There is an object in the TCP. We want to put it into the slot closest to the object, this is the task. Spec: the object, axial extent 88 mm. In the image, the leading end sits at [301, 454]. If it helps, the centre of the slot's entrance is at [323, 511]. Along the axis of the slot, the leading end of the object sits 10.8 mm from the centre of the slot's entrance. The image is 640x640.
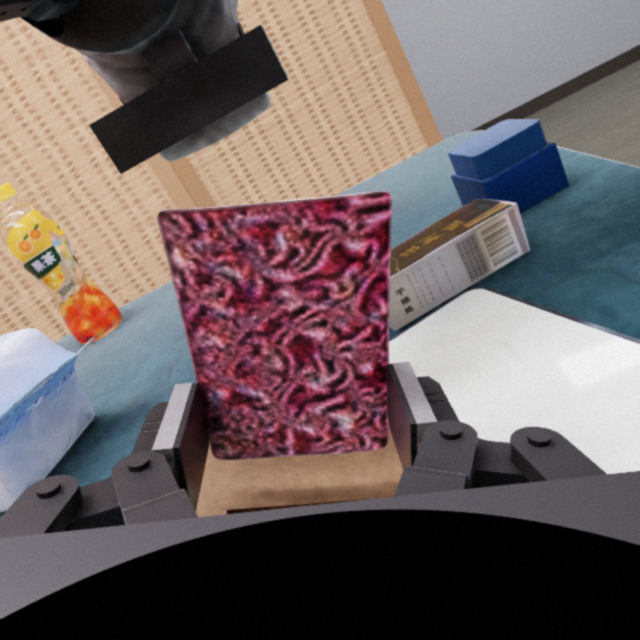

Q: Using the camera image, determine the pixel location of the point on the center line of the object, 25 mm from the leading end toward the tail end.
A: [295, 397]
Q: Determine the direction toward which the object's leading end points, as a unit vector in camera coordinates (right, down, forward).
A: [0.06, 0.82, 0.58]
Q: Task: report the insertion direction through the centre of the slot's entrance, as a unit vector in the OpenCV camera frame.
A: [0.04, 0.83, 0.56]
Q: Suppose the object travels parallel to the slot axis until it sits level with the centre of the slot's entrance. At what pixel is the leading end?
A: [303, 477]
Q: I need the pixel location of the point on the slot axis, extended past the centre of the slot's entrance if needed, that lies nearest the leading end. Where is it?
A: [321, 488]
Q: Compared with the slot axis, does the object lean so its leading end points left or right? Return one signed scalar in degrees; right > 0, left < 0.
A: +1
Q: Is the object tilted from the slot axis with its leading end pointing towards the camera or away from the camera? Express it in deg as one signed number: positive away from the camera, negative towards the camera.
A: +1
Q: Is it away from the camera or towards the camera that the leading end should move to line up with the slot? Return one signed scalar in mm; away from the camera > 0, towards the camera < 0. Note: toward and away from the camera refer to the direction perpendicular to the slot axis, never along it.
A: -14.2
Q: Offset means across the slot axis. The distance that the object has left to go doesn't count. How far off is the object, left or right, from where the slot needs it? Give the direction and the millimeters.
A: 5.5 mm left
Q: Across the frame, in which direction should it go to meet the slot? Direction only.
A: right
